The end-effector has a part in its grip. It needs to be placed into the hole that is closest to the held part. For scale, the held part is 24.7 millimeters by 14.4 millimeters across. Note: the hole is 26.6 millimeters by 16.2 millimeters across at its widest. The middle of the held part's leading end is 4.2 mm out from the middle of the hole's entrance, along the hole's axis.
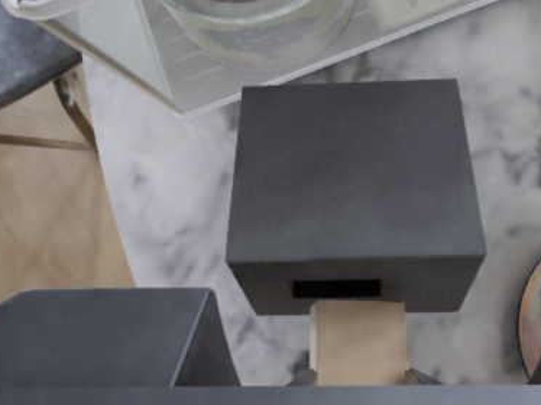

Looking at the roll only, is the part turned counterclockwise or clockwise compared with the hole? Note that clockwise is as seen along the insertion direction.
Clockwise
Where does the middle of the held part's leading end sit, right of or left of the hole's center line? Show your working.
Leading end at (356, 304), hole at (335, 289)
Gap along the axis ≈ 4.2 mm
Pushed straight in, it lands at (355, 289)
Its miss has a component of 20.1 px right
Scale that way ≈ 3.46 px/mm
Offset = 20.1 / 3.46 = 5.8 mm
Answer: Right
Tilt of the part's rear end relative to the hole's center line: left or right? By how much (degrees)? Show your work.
Leading end at (356, 304)
10 mm back along its center line: (357, 341)
If it were straight, that would be at (357, 341)
The difference has a component of 0.1 px left
At about 3.62 px/mm, that's 0.1 / 3.62 = 0.0 mm
Its rear end leans asin(0.0 / 10) = 0° that way
Answer: 0 degrees
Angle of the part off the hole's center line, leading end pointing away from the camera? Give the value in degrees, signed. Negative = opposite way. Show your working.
Leading end at (356, 304)
10 mm back along its center line: (357, 341)
If it were straight, that would be at (357, 341)
The difference has a component of 1.2 px away from the camera
At about 0.85 px/mm, that's 1.2 / 0.85 = 1.4 mm
Its rear end leans asin(1.4 / 10) = 8° that way, so its leading end points towards the camera
Answer: -8
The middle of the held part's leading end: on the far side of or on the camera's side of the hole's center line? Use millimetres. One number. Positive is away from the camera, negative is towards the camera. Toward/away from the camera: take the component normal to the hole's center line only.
0.4
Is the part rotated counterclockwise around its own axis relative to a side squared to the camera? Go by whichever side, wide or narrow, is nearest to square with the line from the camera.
No
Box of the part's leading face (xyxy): [309, 299, 405, 308]
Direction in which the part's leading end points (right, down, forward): [-0.01, -0.90, 0.44]
